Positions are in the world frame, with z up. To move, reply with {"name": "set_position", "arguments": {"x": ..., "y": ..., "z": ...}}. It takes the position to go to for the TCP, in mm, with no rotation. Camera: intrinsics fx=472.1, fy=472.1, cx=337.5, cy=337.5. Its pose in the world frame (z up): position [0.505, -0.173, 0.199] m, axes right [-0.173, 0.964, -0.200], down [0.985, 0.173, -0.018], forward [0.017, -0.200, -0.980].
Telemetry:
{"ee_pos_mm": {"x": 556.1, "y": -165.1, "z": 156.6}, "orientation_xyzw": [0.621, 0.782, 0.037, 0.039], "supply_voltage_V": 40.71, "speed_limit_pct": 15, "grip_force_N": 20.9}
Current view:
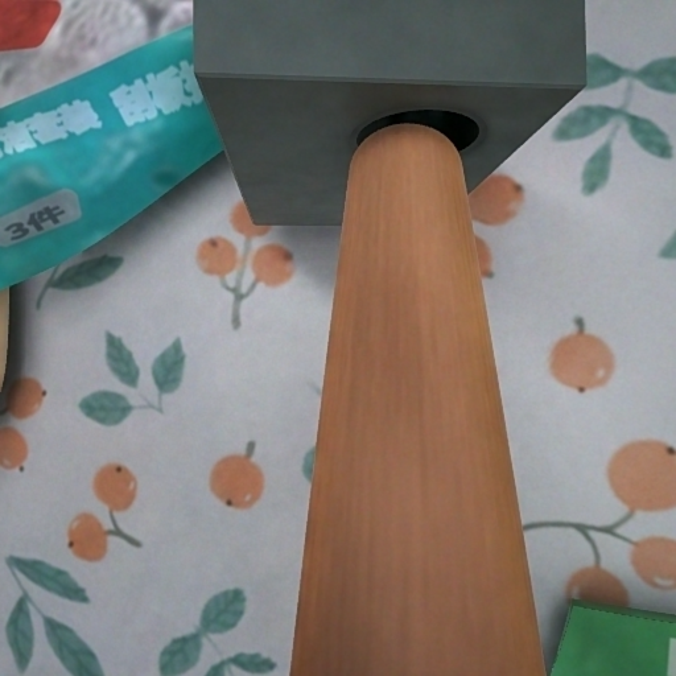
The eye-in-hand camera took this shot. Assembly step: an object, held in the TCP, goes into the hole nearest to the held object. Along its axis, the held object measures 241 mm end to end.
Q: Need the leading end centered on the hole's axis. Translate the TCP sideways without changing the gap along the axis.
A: {"name": "set_position", "arguments": {"x": 555.6, "y": -162.3, "z": 156.4}}
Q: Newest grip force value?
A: 20.9 N
